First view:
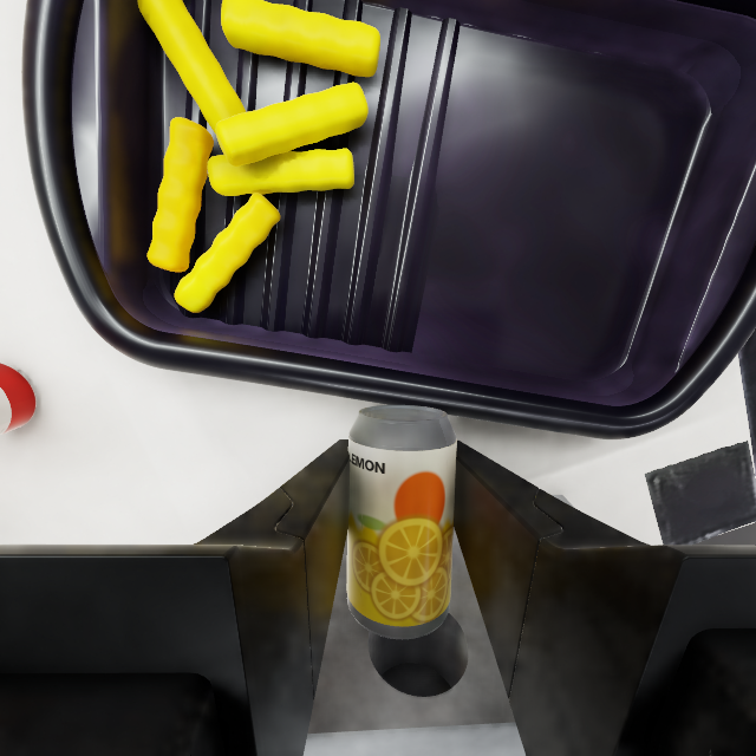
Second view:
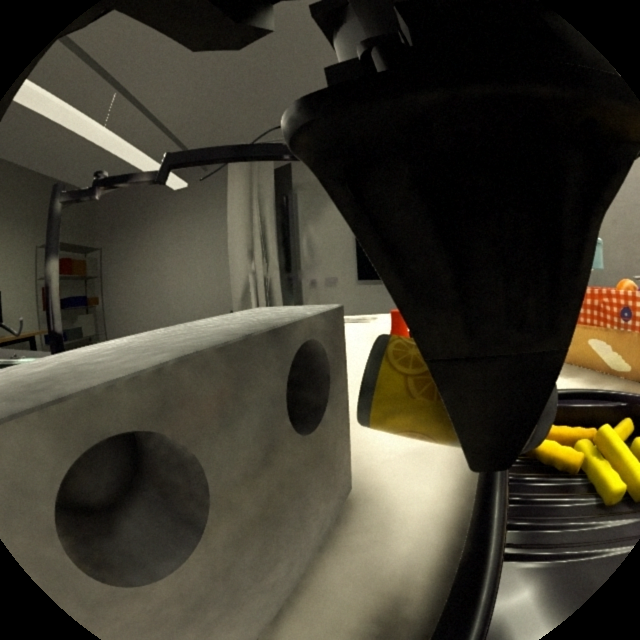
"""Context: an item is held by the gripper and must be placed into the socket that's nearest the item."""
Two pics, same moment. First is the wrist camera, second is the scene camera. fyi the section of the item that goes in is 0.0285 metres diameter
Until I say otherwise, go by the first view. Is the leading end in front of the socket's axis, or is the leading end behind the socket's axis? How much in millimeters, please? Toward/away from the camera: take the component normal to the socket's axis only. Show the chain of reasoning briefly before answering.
The first view: leading end at x=398, y=600, socket at x=417, y=641
The second view: leading end at x=371, y=379, socket at x=311, y=387
Let g be the gap along the axis, d the offset away from the first view's camera, and s the offset to the right in the first view
s ≈ -5.9 mm
In the first view it looks 8.5 mm out along the axis: 0.64 g + 0.77 d + 0.03 s = 8.5
In the second view it looks 17.2 mm out along the axis: 0.9 g + 0.12 d - 0.42 s = 17.2
Solving: g = 16.7 mm, d = -2.6 mm
So: In front, 2.6 mm
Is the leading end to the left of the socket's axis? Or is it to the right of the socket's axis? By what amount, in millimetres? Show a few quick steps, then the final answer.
Leading end at x=398, y=600, socket at x=417, y=641
Gap along the axis ≈ 16.7 mm
Pushed straight in, it lands at x=396, y=647
Its miss has a component of 20.5 px to the left
Scale that way ≈ 3.48 px/mm
Offset = 20.5 / 3.48 = 5.9 mm
So: Left, 5.9 mm
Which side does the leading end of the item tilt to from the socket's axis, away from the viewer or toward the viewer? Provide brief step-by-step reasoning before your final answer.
Leading end at x=398, y=600
50 mm back along its center line: x=402, y=421
If it were straight, that would be at x=402, y=432
The difference has a component of 13.3 px away from the viewer
At about 1.54 px/mm, that's 13.3 / 1.54 = 8.6 mm
Its rear end leans asin(8.6 / 50) = 10° that way, so its leading end points toward the viewer
So: Toward
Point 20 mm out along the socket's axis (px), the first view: x=420, y=585
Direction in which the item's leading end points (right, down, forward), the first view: [-0.02, 1.00, 0.09]
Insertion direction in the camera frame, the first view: [-0.01, 0.97, 0.26]
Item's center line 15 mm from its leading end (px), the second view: x=420, y=390
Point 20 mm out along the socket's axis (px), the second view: x=377, y=393
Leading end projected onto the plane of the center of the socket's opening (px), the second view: x=319, y=375
